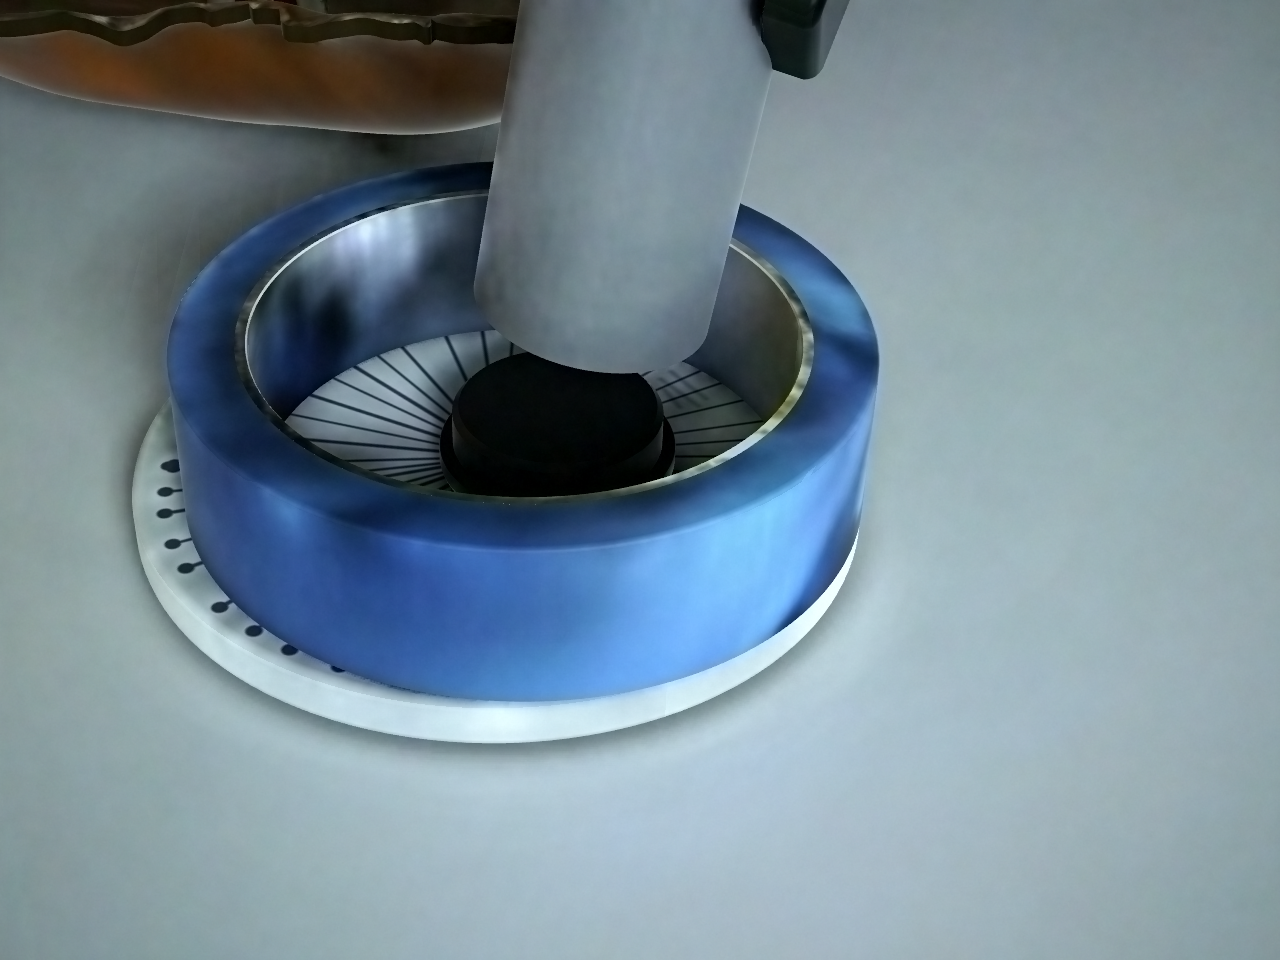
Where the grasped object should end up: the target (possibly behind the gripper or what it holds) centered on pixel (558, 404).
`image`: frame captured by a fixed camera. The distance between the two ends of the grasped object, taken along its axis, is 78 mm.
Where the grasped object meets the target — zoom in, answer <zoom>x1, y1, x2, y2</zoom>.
<zoom>190, 0, 970, 780</zoom>
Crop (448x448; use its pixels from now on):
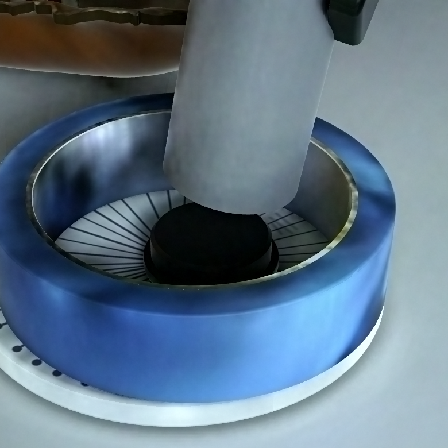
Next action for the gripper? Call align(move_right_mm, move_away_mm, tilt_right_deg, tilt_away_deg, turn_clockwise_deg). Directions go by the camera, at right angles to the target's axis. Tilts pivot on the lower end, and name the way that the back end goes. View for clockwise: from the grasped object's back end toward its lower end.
align(-4.4, 5.4, -9, 1, 0)
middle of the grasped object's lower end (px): (230, 174)
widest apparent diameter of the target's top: 123 px
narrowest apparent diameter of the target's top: 70 px
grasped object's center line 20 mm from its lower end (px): (246, 98)
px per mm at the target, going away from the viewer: 2.4
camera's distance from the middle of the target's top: 28.3 cm
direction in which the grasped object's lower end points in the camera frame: [-0.19, 0.78, 0.60]
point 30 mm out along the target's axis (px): (212, 123)
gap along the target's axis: 20.0 mm
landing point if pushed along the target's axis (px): (229, 245)
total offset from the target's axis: 6.9 mm
